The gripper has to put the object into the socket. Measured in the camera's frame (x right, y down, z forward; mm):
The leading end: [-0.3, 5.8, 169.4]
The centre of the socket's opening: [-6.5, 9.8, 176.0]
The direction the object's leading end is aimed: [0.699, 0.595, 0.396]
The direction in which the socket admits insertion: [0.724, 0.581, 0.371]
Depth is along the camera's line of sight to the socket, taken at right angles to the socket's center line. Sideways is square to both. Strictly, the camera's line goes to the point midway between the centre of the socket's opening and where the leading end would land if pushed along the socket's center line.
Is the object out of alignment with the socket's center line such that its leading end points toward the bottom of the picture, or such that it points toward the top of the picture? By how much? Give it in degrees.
Down, 1.4 deg
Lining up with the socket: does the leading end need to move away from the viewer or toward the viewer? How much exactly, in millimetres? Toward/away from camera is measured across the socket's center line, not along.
Away, 7 mm
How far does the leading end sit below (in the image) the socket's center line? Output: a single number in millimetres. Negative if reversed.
-7
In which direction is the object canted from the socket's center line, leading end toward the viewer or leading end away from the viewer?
Away
